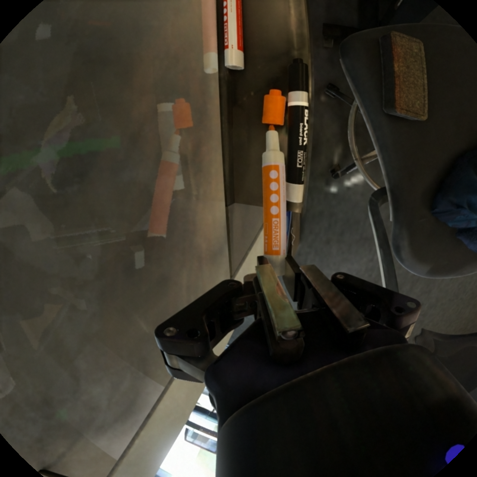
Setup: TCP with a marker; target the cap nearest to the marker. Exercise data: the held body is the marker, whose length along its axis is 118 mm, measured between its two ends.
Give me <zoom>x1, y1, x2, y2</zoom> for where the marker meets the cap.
<zoom>230, 70, 330, 170</zoom>
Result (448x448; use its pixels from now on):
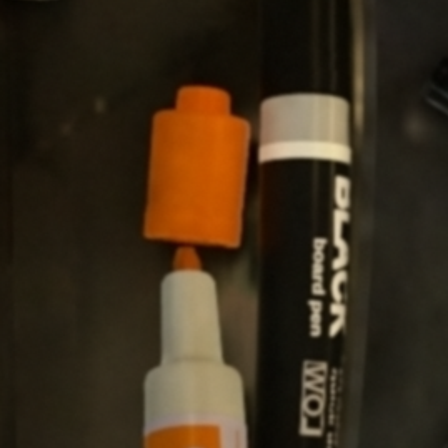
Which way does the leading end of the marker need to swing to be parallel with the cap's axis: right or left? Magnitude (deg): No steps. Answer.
right, 8°
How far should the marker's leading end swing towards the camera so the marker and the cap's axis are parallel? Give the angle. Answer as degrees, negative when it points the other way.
25
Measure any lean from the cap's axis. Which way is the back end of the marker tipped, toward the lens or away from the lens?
Toward the lens
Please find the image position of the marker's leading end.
[185, 248]
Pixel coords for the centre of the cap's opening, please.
[191, 241]
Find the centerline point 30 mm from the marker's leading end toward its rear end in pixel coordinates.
[194, 403]
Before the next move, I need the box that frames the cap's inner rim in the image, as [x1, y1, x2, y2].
[154, 237, 228, 245]
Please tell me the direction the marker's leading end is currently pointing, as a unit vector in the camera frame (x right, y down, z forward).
[-0.01, -1.00, -0.06]
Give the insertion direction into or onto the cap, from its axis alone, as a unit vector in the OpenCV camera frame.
[0.06, -0.87, -0.49]
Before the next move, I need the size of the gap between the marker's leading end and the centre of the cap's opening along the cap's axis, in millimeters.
1.8 mm
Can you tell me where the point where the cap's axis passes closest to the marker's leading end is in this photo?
[190, 250]
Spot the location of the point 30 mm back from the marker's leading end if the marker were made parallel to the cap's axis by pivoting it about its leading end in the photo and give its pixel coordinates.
[170, 408]
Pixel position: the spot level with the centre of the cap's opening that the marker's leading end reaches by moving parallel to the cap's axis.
[186, 238]
